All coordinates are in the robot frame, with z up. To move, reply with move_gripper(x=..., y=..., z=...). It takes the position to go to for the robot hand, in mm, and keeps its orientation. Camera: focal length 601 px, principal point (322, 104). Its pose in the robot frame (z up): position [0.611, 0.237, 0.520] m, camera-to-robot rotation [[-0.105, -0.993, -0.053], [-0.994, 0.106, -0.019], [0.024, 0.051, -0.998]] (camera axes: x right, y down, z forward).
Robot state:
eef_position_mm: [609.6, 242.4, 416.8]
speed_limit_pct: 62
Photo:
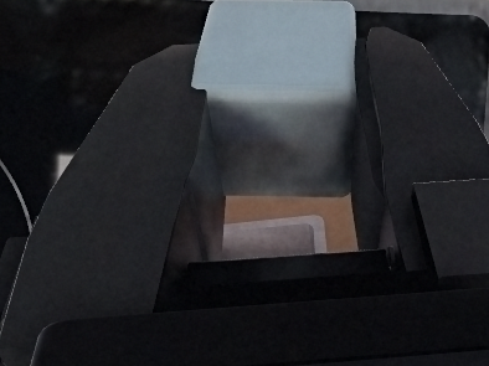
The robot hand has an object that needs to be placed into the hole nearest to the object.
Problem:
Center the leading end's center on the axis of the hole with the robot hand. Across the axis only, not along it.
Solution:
move_gripper(x=609.4, y=253.1, z=417.1)

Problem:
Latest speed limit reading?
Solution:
62%
